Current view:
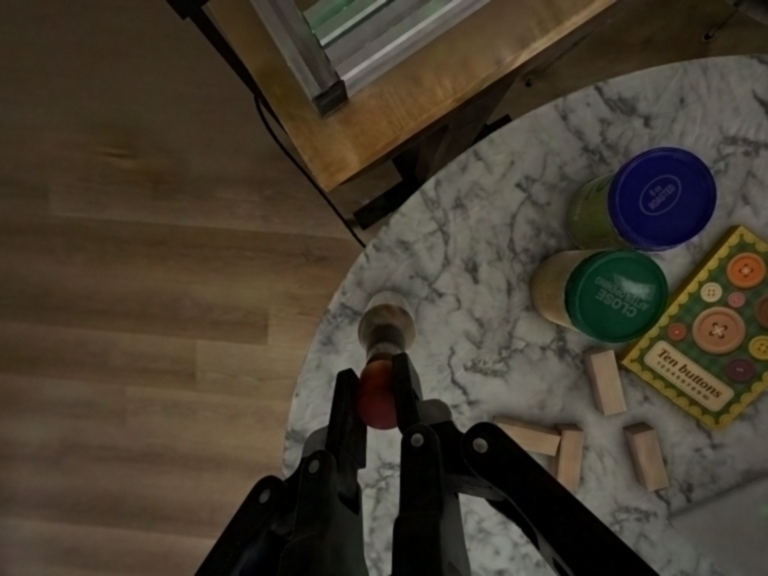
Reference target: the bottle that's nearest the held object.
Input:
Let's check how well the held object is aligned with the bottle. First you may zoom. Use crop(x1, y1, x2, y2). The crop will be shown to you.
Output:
crop(330, 320, 440, 430)
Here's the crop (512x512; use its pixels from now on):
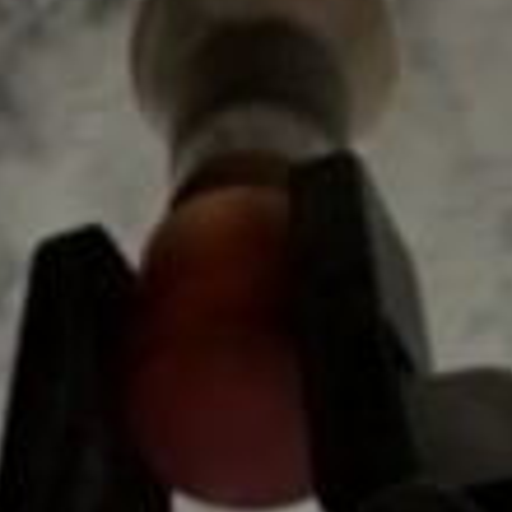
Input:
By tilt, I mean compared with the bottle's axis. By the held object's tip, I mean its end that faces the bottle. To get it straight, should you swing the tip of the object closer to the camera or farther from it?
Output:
farther
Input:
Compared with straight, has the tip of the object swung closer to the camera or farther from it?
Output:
closer
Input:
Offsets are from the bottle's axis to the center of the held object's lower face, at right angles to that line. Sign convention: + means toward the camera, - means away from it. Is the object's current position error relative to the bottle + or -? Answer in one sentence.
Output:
The error is -.
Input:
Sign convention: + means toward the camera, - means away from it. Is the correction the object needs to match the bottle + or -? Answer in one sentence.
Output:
The correction is +.
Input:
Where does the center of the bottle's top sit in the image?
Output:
(253, 239)
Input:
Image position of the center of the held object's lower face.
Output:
(250, 281)
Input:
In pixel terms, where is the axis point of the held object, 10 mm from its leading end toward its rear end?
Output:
(244, 348)
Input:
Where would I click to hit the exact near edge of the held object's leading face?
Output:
(256, 186)
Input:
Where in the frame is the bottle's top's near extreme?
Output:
(259, 149)
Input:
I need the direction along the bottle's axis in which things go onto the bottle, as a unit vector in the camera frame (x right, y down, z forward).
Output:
[0.03, -0.10, 0.99]
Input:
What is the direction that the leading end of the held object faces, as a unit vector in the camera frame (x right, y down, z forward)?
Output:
[0.06, -0.36, 0.93]
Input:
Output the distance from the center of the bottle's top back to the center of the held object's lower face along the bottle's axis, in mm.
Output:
7.4
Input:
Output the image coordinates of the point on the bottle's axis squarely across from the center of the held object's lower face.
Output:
(251, 267)
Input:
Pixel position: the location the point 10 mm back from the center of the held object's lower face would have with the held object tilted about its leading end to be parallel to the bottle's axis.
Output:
(248, 325)
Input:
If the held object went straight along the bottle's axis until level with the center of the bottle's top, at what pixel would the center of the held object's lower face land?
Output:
(252, 253)
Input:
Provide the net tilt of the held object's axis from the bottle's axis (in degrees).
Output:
16
